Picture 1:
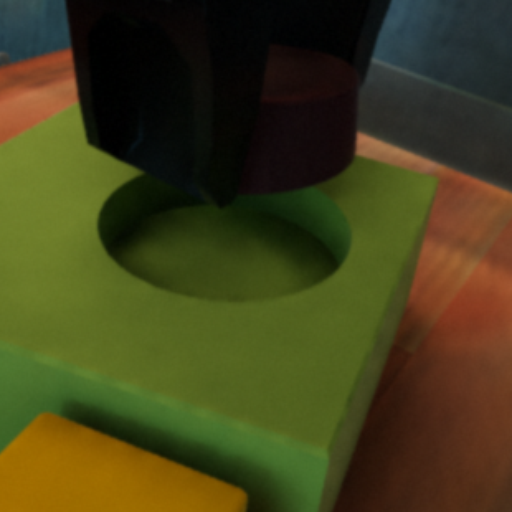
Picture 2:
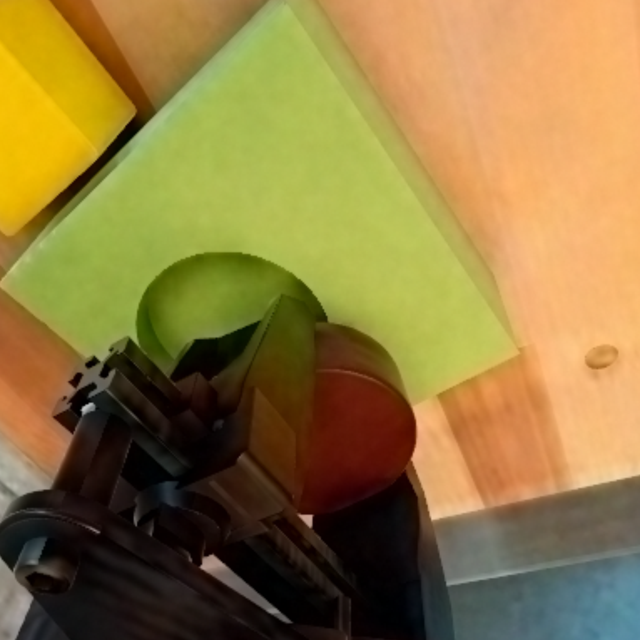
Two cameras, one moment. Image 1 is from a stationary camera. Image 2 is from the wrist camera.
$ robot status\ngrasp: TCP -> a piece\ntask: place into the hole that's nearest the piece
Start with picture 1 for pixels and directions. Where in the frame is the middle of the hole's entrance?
[229, 221]
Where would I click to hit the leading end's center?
[250, 151]
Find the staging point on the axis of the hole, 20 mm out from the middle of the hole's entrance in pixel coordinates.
[239, 115]
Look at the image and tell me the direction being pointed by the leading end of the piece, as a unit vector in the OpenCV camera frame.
[-0.06, 0.90, 0.43]
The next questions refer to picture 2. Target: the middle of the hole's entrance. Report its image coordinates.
[233, 342]
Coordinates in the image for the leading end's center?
[309, 399]
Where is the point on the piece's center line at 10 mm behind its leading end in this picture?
[314, 429]
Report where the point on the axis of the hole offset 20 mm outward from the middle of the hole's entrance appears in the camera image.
[218, 404]
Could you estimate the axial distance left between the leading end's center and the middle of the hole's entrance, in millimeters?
2.8
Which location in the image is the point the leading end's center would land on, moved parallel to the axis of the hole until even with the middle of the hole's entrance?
[310, 391]
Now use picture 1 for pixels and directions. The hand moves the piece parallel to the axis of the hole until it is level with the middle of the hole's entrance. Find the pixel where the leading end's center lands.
[249, 164]
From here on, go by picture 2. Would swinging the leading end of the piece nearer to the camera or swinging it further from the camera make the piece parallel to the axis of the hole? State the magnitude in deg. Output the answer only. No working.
4 degrees nearer
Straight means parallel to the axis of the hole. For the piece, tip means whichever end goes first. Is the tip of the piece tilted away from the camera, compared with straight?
Yes
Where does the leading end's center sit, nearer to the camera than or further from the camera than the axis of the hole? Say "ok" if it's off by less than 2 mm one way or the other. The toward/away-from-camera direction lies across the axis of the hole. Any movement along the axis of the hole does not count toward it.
further
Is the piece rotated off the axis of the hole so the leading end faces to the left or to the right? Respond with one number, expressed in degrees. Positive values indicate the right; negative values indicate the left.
-8
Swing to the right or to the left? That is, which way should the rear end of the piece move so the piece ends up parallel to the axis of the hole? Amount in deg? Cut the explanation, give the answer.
8 degrees left
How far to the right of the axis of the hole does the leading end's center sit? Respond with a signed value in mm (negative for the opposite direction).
18.4
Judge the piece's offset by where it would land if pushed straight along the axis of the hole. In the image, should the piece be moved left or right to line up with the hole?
Left
